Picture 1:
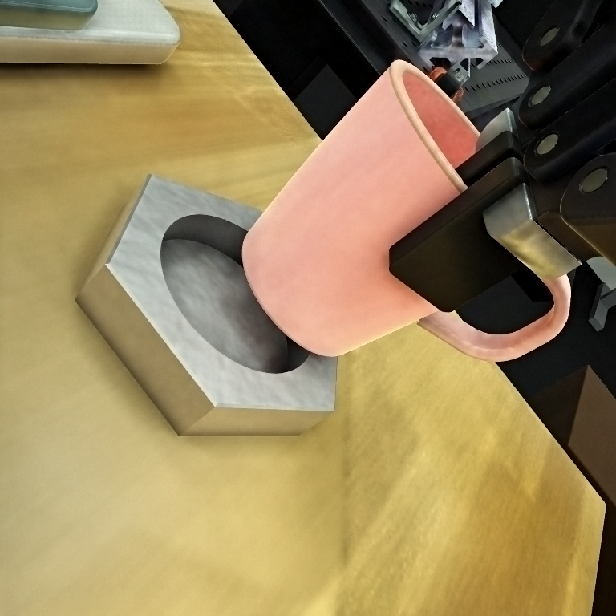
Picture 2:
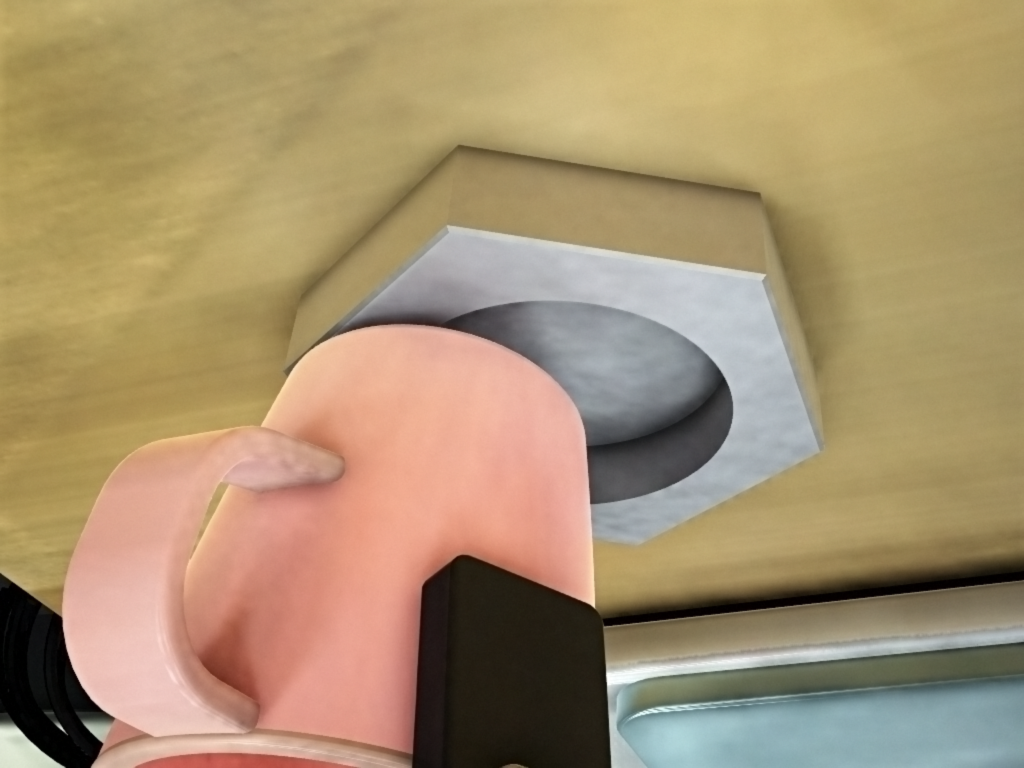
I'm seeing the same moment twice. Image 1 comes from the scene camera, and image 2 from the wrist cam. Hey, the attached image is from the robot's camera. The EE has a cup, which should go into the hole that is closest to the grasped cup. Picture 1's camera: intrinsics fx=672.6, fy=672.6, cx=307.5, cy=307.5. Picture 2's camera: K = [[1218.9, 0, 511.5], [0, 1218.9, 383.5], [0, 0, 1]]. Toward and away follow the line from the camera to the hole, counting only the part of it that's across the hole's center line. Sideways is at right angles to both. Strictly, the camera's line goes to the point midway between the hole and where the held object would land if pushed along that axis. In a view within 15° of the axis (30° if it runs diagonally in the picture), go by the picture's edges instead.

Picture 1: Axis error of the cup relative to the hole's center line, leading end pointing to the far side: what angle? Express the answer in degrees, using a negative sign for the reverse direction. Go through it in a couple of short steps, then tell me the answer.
If it were straight, the cup would be seen about 58° from end-on
It's seen about 62° from end-on
Its back end leans 62 - 58 = 4° to the far side, so its leading end points to the near side
Answer: -4
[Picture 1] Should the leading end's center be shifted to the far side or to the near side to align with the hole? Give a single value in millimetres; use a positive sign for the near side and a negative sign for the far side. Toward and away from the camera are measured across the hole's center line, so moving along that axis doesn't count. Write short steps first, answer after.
Picture 1: leading end at [297, 292], hole at [242, 290]
Picture 2: leading end at [436, 417], hole at [558, 414]
Let g be the gap along the axis, d the offset away from picture 1's camera, and s the offset downward in picture 1
s ≈ 11.2 mm
In picture 1 it looks 11.9 mm out along the axis: 0.82 g + 0.57 d - 0.02 s = 11.9
In picture 2 it looks -19.1 mm across the axis (right is positive): -0.88 d - 0.47 s = -19.1
Solving: g = 3.9 mm, d = 15.7 mm
Answer: +15.7
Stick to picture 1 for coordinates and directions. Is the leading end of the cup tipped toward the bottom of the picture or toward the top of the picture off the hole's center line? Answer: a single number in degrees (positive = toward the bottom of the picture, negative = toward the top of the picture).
-2
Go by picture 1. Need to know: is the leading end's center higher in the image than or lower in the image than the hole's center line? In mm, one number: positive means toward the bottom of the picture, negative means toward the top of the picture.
+11.2
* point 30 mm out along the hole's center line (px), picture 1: [310, 228]
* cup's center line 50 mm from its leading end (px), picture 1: [424, 193]
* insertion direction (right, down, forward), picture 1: [-0.66, 0.54, 0.53]
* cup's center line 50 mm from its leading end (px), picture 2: [369, 720]
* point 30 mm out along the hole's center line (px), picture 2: [548, 581]
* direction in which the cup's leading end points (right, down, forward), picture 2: [0.14, -0.78, 0.61]
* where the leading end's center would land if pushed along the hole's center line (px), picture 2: [439, 398]
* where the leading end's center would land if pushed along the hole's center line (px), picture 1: [289, 299]
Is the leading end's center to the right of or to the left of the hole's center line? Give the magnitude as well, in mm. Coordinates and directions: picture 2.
left, 19.2 mm
